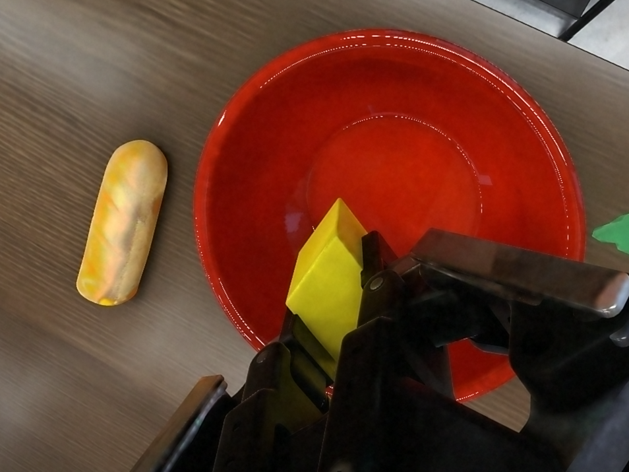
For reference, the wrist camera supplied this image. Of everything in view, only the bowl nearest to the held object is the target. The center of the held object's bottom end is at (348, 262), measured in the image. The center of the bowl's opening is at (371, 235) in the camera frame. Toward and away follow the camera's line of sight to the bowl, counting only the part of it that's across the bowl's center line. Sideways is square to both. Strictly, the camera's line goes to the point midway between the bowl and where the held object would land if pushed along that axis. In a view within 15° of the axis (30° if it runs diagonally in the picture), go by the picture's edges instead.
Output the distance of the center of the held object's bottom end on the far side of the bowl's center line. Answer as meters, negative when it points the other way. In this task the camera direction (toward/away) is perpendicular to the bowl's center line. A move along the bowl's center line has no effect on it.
+0.0121
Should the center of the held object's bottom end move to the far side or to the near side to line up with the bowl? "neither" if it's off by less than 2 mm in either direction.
Near side
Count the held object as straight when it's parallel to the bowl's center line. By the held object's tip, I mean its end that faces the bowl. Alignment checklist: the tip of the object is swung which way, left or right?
left
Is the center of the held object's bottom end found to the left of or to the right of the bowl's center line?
Left
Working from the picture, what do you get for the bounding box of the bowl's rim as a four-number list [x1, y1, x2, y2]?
[205, 48, 566, 400]
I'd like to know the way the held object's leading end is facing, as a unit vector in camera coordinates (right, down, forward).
[-0.01, -0.24, 0.97]
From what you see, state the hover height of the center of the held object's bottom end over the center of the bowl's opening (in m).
0.0068
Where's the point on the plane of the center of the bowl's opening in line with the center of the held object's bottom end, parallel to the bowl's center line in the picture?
(352, 256)
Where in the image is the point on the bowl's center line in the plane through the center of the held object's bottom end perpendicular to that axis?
(367, 240)
